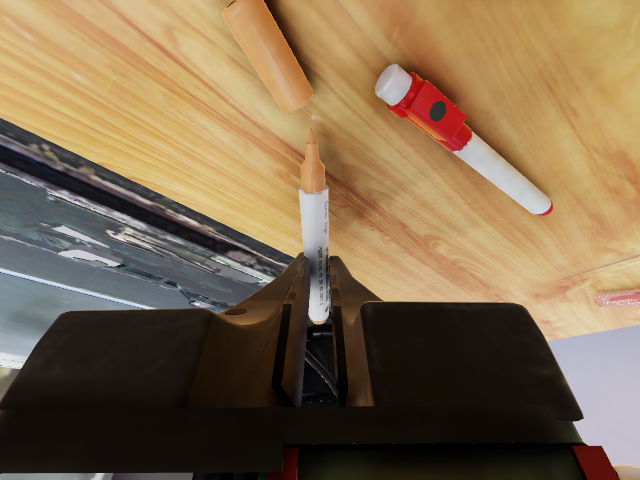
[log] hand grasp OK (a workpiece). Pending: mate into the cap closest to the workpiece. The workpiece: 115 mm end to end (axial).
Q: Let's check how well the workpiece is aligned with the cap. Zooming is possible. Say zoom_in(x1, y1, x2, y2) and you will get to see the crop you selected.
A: zoom_in(230, 90, 370, 230)
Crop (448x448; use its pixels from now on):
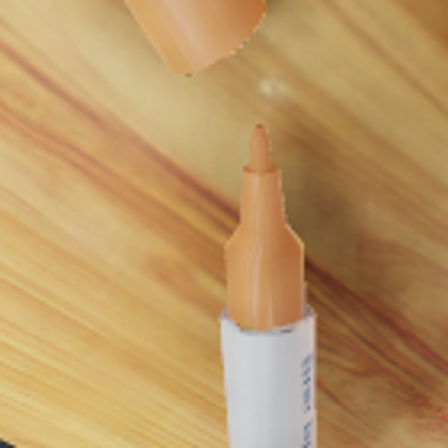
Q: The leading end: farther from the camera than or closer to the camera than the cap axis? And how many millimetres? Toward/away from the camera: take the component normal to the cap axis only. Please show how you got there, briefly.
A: Leading end at (259, 125), cap at (217, 38)
Gap along the axis ≈ 10.8 mm
Pushed straight in, it lands at (210, 45)
Its miss has a component of 1.2 px closer to the camera
Scale that way ≈ 3.59 px/mm
Offset = 1.2 / 3.59 = 0.3 mm
Final answer: 0.3 mm closer
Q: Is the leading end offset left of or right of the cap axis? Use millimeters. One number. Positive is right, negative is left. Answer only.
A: -1.1
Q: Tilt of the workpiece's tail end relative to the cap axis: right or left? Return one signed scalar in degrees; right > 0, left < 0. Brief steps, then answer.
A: Leading end at (259, 125)
30 mm back along its center line: (268, 350)
If it were straight, that would be at (363, 297)
The difference has a component of 106.4 px left
At about 7.14 px/mm, that's 106.4 / 7.14 = 14.9 mm
Its tail end leans asin(14.9 / 30) = 30° that way, so its leading end points right
Final answer: -30
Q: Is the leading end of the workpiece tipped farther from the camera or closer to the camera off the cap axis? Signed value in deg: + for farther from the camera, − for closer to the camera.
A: 9
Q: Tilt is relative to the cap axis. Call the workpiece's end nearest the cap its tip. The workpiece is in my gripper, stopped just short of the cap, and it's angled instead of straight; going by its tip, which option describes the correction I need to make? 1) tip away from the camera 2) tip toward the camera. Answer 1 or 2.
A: 2
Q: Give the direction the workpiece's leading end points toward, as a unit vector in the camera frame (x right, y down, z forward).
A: [-0.02, -0.79, -0.61]
